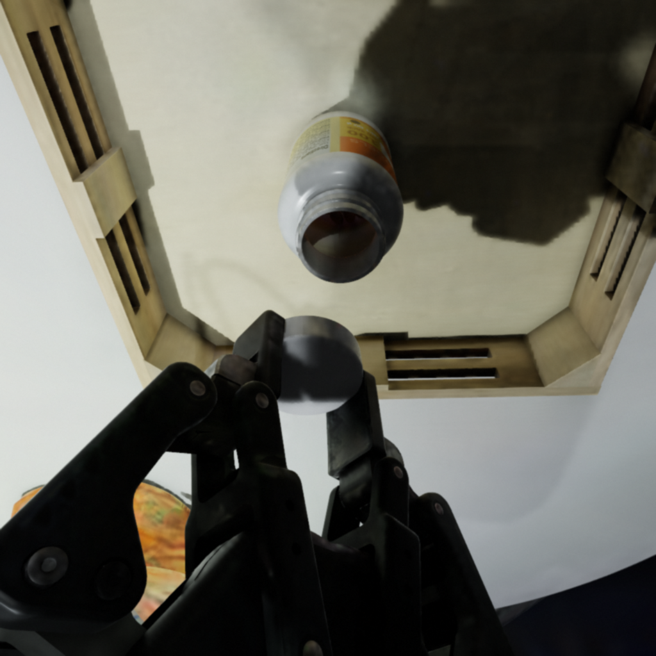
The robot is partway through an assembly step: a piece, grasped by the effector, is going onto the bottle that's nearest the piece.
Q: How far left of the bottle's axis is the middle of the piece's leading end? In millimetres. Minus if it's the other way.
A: 11
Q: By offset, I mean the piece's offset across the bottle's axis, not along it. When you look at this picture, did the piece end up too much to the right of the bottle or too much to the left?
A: left
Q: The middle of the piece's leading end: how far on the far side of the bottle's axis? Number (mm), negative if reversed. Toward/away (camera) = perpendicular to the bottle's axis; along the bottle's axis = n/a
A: 26
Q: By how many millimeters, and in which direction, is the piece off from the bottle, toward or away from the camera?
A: 26 mm away from the camera
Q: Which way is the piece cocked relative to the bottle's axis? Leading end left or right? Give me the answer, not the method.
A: Left
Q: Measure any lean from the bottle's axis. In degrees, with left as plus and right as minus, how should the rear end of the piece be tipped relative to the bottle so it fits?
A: +4°
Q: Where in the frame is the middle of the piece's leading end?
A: [306, 358]
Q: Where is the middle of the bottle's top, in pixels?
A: [340, 247]
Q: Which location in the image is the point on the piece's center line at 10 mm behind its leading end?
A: [307, 377]
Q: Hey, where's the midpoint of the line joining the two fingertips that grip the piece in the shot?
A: [307, 355]
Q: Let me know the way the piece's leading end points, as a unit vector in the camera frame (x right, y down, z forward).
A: [-0.05, -0.63, 0.78]
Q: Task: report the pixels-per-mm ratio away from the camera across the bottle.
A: 2.2
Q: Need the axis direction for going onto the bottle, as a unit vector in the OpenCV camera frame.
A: [0.02, -0.63, 0.78]
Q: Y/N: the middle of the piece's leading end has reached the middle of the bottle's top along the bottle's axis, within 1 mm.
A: No
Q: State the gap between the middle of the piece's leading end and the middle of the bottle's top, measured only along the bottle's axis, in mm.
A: 39 mm
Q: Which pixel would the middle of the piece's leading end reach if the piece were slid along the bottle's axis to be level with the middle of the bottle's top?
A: [311, 298]
